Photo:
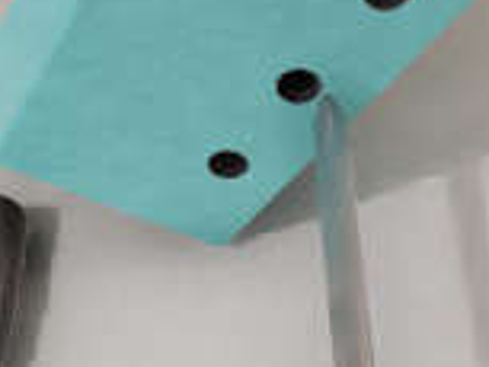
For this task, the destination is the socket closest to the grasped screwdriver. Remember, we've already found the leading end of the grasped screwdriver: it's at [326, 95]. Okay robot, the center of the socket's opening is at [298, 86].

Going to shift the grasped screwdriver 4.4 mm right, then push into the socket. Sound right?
Not yet. That move goes the wrong way. Move the grasped screwdriver 4.4 mm left. Then guide it straight in.
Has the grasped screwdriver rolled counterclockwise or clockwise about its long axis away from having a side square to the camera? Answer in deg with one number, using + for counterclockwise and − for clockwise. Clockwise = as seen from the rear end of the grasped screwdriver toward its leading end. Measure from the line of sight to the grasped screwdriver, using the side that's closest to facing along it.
-27
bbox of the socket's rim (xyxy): [277, 70, 319, 102]
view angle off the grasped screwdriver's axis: 45°
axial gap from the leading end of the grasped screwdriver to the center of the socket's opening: 2.4 mm
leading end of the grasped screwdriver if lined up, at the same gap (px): [299, 98]
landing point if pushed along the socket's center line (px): [325, 83]
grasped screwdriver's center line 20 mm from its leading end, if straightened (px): [335, 197]
